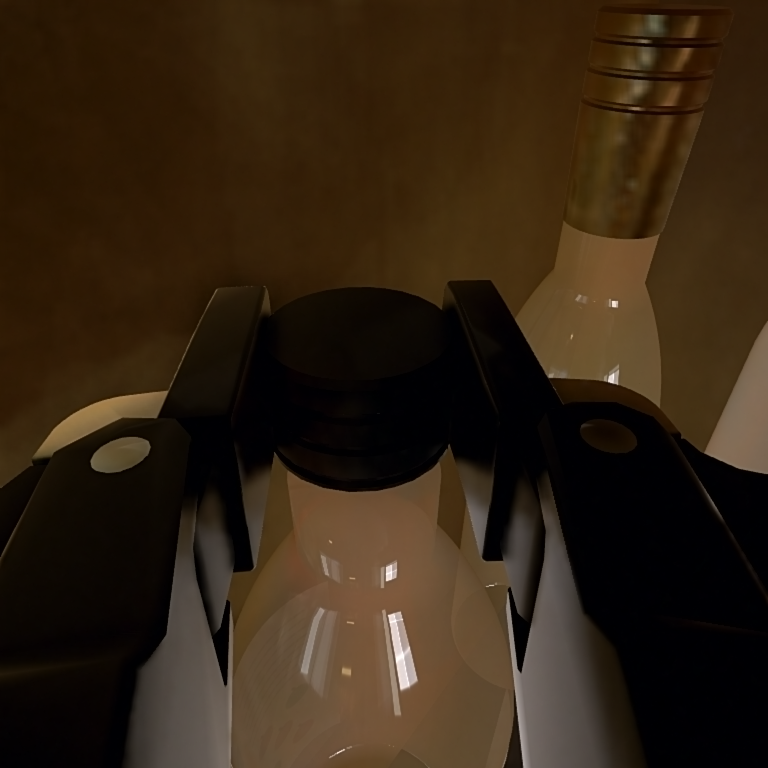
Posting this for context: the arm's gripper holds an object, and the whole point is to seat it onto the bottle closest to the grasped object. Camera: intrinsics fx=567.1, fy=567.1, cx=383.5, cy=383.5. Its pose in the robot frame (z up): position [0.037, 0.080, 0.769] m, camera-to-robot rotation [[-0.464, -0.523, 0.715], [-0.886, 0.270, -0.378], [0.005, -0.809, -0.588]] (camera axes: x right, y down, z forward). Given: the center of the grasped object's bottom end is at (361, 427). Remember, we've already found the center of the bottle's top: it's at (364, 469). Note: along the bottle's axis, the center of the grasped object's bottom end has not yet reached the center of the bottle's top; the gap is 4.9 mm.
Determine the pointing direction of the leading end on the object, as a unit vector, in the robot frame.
[-0.03, 0.01, -1.00]

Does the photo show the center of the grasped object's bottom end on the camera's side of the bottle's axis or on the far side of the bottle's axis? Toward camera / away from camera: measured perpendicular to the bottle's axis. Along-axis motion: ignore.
far side

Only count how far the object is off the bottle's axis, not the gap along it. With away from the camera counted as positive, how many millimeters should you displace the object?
-4.8 mm

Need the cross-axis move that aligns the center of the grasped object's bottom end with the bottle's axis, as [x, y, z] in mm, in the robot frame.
[-4.5, 1.7, 0.0]

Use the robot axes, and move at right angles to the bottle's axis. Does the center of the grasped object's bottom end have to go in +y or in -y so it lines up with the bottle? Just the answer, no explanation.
+y

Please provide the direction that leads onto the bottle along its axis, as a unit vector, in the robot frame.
[0.00, 0.00, -1.00]

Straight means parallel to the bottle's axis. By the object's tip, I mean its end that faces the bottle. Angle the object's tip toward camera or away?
away

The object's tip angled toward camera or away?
toward

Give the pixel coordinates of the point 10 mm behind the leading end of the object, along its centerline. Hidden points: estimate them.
(359, 377)

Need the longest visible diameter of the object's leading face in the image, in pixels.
181

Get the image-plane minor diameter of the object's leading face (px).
115

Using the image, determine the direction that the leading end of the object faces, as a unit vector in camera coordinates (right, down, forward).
[0.00, 0.82, 0.57]

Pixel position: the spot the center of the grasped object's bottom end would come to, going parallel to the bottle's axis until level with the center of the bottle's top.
(361, 449)

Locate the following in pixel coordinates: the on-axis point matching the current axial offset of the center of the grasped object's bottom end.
(364, 447)

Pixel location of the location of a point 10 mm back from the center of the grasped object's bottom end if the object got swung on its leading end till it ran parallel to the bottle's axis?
(360, 378)
